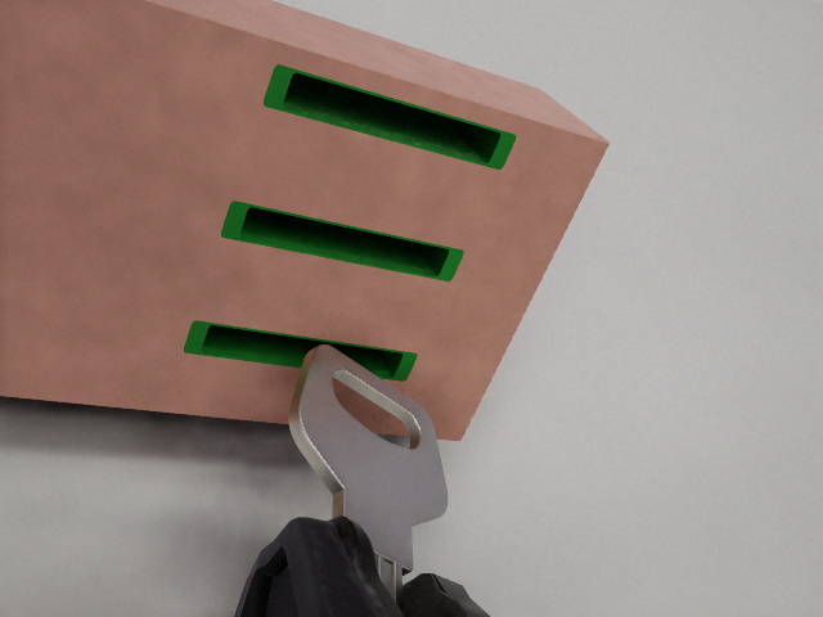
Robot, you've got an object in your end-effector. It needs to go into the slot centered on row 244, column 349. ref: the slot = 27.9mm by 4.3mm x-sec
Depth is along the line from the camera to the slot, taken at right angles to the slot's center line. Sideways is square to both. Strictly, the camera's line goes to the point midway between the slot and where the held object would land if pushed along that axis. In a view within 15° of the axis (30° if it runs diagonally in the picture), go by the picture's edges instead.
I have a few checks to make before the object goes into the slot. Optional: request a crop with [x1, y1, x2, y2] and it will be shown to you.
[80, 110, 550, 580]
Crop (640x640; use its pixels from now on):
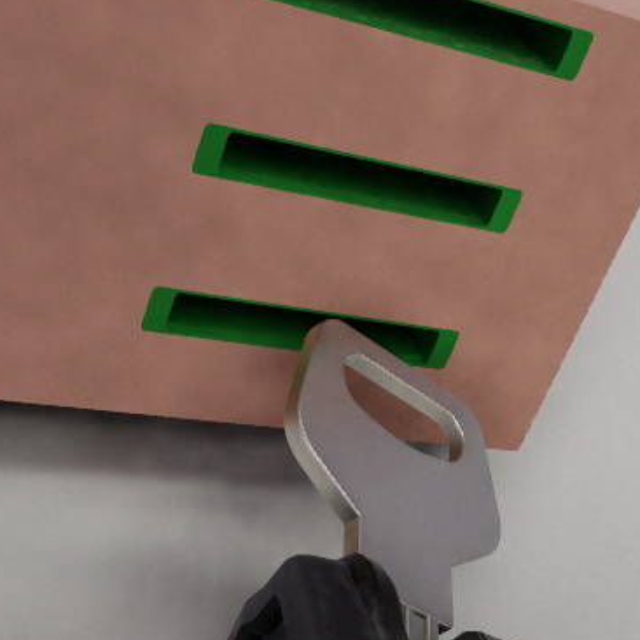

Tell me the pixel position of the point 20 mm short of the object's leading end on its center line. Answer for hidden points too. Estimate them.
(399, 551)

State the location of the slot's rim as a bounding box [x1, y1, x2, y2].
[215, 130, 504, 227]

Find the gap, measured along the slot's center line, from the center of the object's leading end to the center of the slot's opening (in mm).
8 mm

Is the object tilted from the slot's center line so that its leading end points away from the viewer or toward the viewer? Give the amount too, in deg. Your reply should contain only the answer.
toward, 5°

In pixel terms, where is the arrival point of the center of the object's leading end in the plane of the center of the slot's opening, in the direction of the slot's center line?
(374, 317)

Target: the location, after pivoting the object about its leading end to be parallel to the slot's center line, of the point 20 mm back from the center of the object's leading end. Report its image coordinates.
(470, 510)

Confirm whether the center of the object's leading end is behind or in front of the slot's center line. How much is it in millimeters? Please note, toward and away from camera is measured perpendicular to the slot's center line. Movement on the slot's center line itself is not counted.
behind, 14 mm

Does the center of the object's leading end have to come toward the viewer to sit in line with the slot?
yes

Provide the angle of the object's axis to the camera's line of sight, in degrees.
50°

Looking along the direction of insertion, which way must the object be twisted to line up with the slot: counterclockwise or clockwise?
counterclockwise

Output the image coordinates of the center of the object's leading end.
(398, 365)

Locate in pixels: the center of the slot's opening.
(366, 182)

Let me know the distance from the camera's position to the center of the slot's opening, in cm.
11.4 cm

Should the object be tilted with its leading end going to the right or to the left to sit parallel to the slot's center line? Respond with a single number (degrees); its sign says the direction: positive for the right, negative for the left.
-20
